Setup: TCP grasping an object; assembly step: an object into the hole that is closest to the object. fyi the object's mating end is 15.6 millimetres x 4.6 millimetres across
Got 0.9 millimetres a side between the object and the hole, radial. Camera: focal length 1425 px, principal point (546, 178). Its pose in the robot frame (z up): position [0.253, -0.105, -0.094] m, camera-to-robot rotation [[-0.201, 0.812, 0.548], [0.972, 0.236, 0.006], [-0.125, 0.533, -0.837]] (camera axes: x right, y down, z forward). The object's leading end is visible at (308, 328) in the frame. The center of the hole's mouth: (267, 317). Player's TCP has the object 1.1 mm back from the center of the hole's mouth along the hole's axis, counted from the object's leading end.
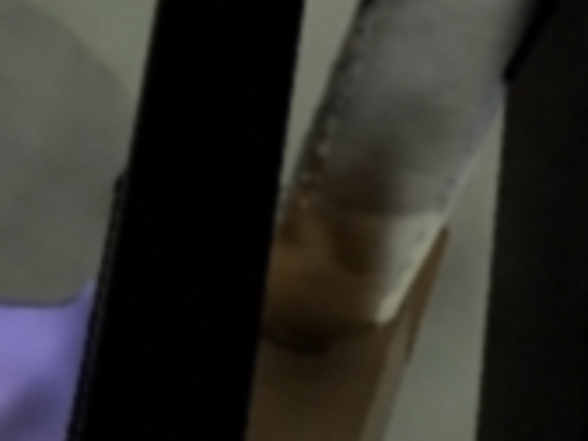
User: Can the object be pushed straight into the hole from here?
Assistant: No. Tilt the object's rear end 6° left and 9° farther from the camera, pivoting on its leading end. Roll it 8° clockwise, as seen from its rear end. Shift the object 4.7 mm left and 2.6 mm farther from the camera. Then guide it straight in.
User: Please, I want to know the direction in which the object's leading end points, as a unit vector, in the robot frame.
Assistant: [0.80, -0.16, -0.57]
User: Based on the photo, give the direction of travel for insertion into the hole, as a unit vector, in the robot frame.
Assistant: [0.87, 0.00, -0.49]
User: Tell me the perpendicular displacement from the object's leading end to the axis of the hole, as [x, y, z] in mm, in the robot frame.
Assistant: [-0.2, -5.3, -0.4]
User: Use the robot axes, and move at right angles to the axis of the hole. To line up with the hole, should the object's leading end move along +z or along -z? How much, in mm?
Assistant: 0.4 mm -z
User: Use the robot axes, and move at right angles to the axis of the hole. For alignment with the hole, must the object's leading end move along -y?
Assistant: yes
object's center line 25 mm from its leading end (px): (329, 278)
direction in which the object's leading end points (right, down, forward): [-0.25, 0.31, 0.92]
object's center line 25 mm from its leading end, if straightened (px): (299, 245)
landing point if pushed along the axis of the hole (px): (308, 331)
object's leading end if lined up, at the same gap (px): (266, 314)
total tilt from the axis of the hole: 11°
